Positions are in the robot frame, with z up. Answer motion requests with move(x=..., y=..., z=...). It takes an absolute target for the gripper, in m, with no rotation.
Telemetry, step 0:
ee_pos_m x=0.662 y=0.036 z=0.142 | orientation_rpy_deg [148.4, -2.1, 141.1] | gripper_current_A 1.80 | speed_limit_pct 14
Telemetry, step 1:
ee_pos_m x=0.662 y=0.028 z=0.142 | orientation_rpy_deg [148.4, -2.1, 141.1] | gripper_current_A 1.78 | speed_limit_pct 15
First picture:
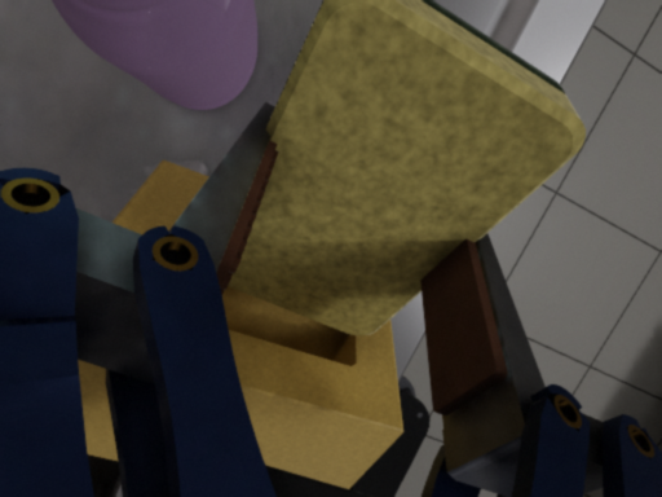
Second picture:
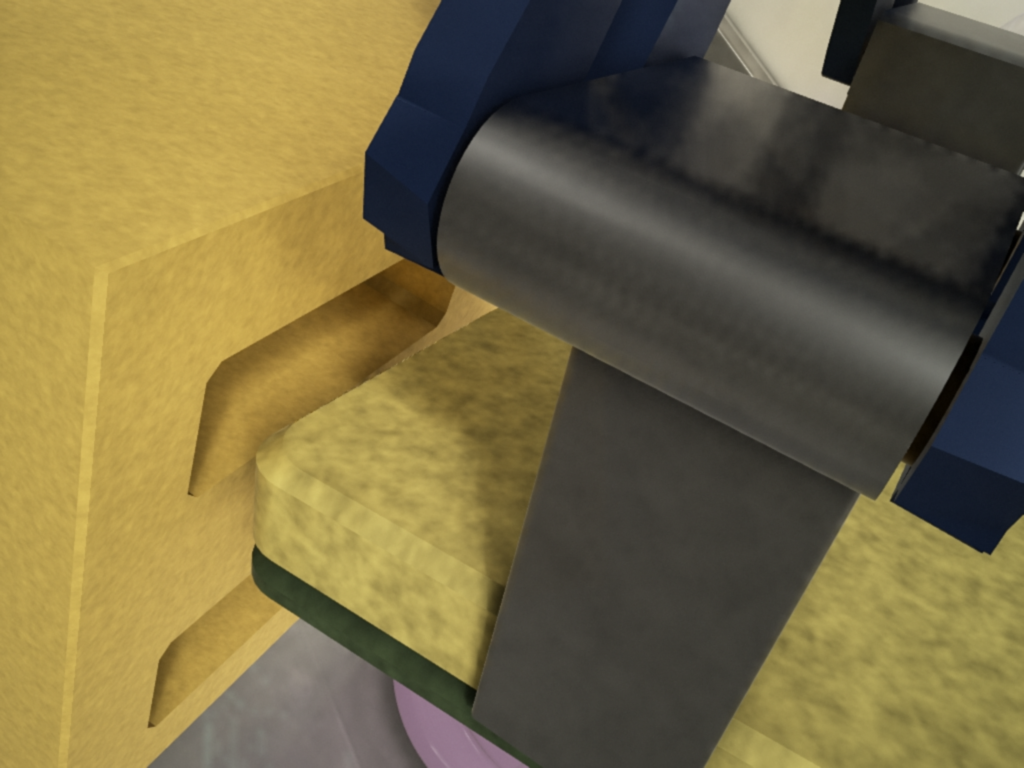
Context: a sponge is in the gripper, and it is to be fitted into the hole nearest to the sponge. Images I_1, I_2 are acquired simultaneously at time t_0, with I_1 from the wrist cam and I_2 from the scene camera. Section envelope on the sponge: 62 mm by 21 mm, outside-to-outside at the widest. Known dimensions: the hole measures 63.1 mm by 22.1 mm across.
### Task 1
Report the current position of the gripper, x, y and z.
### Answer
x=0.662 y=0.028 z=0.142
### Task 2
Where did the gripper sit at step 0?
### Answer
x=0.662 y=0.036 z=0.142
